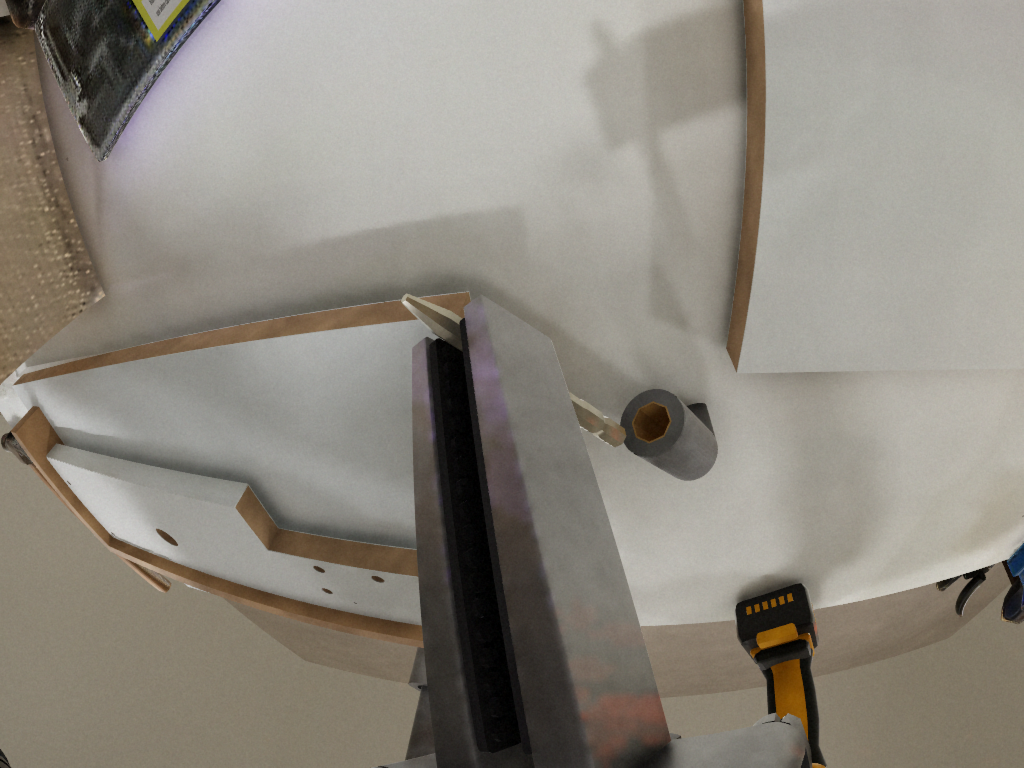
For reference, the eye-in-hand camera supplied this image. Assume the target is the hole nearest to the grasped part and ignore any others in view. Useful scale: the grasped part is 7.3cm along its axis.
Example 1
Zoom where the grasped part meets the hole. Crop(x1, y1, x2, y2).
crop(530, 400, 670, 540)
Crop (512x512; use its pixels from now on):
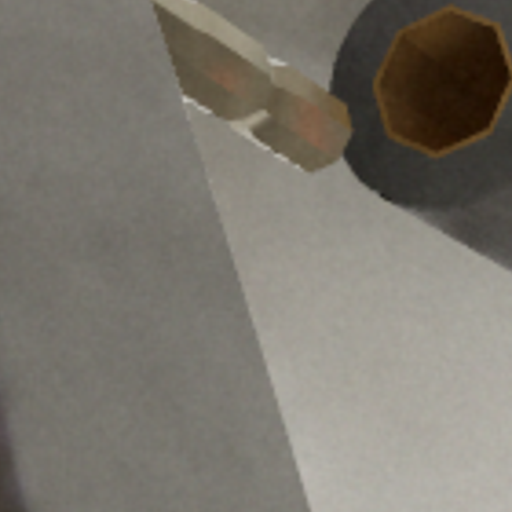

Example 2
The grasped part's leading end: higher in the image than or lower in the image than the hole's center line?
Lower

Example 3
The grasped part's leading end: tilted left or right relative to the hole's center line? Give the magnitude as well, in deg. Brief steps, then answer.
Leading end at (316, 134)
10 mm back along its center line: (247, 88)
If it were straight, that would be at (254, 96)
The difference has a component of 6.2 px left
At about 12.54 px/mm, that's 6.2 / 12.54 = 0.5 mm
Its tail end leans asin(0.5 / 10) = 3° that way, so its leading end points right
Answer: Right, 3 degrees

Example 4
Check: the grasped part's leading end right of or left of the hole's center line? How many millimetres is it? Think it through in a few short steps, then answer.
Leading end at (316, 134), hole at (443, 80)
Gap along the axis ≈ 13.1 mm
Pushed straight in, it lands at (387, 176)
Its miss has a component of 67.7 px left
Scale that way ≈ 11.24 px/mm
Offset = 67.7 / 11.24 = 6.0 mm
Answer: Left, 6.0 mm

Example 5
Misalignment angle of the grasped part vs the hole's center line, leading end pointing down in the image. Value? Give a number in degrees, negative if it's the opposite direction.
4

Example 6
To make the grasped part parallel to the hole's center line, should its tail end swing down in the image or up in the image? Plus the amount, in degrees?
Down, 4 degrees

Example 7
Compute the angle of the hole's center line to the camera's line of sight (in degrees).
29 degrees

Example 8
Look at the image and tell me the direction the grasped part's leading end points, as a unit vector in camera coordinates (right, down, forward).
[0.67, 0.41, 0.62]
